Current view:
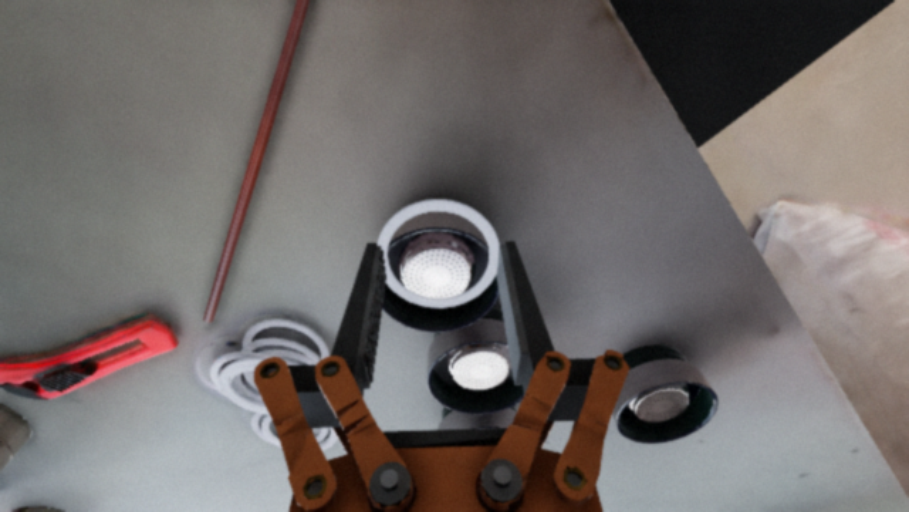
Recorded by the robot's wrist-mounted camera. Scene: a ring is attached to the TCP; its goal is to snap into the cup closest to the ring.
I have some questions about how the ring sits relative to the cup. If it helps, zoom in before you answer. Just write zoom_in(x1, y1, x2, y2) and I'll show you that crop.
zoom_in(320, 70, 610, 360)
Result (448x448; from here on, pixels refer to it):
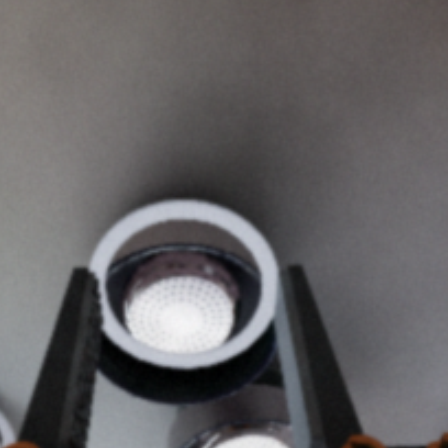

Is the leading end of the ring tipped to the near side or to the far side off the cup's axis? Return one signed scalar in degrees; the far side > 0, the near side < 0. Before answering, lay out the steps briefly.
If it were straight, the ring would be seen about 34° from end-on
It's seen about 30° from end-on
Its rear end leans 34 - 30 = 4° to the near side, so its leading end points to the far side
Final answer: 4

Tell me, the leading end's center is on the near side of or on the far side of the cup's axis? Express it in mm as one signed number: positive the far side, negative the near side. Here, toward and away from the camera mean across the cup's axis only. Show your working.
Leading end at x=184, y=288, cup at x=181, y=332
Gap along the axis ≈ 4.9 mm
Pushed straight in, it lands at x=184, y=279
Its miss has a component of 52.5 px to the near side
Scale that way ≈ 2.51 px/mm
Offset = 52.5 / 2.51 = 20.9 mm
Final answer: -20.9

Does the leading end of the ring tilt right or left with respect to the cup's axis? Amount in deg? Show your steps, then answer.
Leading end at x=184, y=288
10 mm back along its center line: x=183, y=305
If it were straight, that would be at x=184, y=307
The difference has a component of 0.7 px left
At about 3.39 px/mm, that's 0.7 / 3.39 = 0.2 mm
Its rear end leans asin(0.2 / 10) = 1° that way, so its leading end points right
Final answer: 1 degree right

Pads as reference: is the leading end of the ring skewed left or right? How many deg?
Unclear from this view: somewhere between 46 degrees left and 32 degrees right. A closer look or another angle would help.

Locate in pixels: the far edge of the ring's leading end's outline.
x=184, y=365

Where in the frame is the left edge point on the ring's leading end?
x=88, y=288

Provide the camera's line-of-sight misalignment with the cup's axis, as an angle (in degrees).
38

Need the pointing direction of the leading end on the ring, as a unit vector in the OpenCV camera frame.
[-0.02, -0.50, 0.87]
